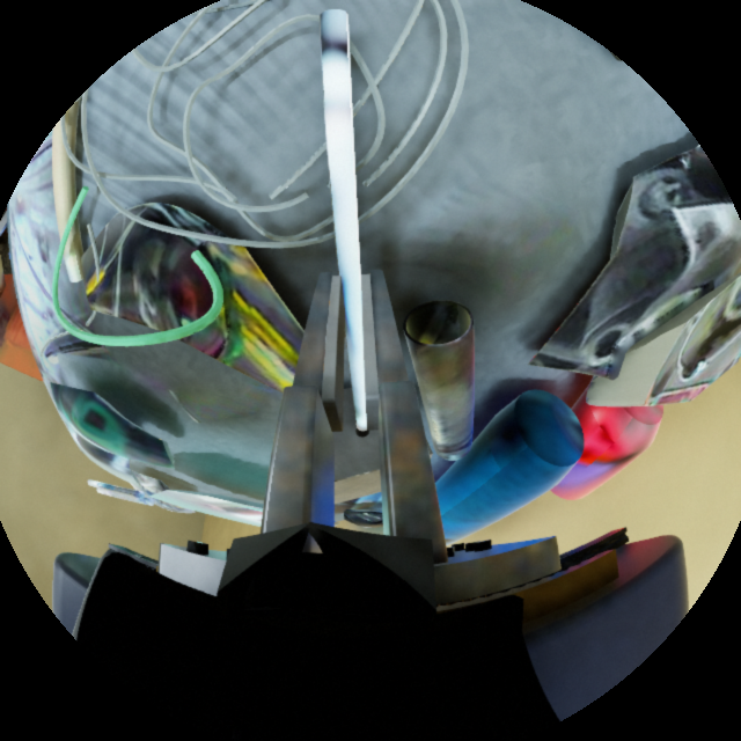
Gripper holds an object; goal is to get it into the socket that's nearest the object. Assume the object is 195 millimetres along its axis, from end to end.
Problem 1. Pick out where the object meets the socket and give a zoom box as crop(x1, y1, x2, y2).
crop(310, 350, 430, 470)
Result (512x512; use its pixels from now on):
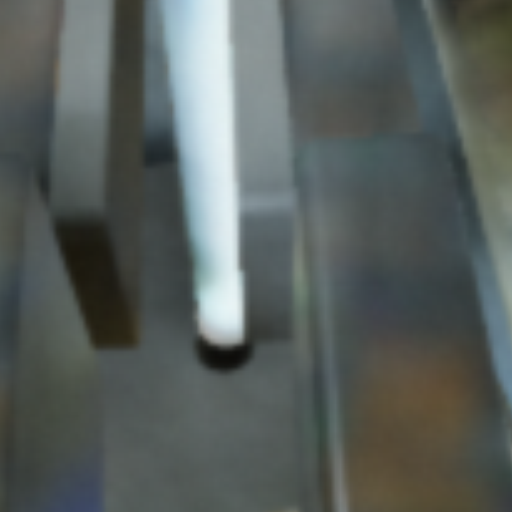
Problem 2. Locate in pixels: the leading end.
[226, 326]
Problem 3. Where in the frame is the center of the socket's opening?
[224, 346]
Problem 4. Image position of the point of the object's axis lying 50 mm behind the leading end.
[204, 95]
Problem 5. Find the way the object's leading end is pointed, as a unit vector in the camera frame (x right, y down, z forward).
[0.03, 0.68, 0.73]
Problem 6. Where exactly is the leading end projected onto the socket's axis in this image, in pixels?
[224, 345]
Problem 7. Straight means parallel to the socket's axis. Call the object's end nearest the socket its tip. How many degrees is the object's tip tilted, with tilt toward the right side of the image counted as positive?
2°
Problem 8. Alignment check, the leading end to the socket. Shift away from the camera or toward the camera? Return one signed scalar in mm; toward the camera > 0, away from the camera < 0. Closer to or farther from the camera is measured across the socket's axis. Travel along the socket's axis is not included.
3.2
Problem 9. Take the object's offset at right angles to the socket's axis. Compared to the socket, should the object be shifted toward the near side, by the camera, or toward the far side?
Toward the near side, 3.2 mm.
